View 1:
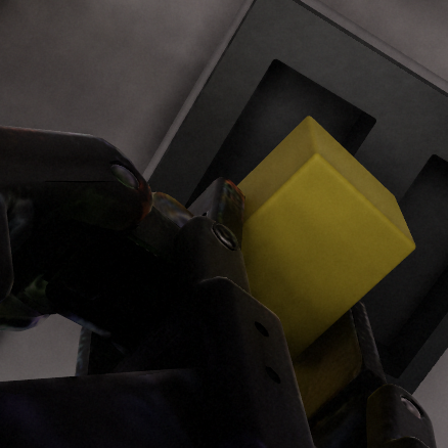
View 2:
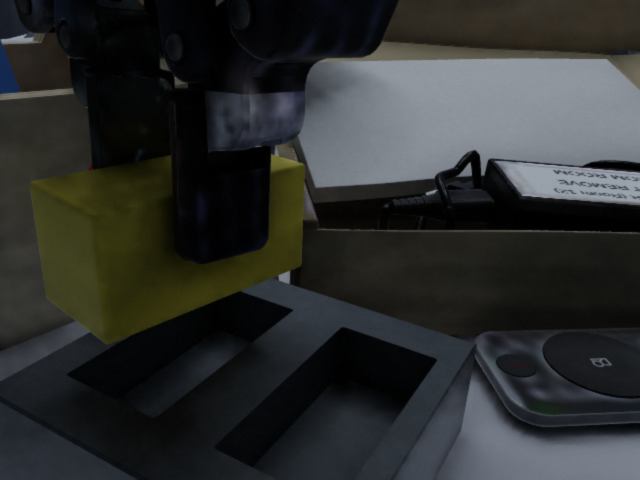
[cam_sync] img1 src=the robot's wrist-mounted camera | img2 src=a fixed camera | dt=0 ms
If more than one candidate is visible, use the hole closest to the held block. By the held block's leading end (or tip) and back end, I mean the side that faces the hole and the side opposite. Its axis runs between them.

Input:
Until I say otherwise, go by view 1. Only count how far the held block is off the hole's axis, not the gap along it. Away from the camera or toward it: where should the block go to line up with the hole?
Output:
Toward it
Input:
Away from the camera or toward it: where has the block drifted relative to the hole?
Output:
Away from it
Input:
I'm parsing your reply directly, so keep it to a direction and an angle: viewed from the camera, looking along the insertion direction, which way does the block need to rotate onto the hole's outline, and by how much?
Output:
counterclockwise 13°
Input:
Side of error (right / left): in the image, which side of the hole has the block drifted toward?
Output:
Left
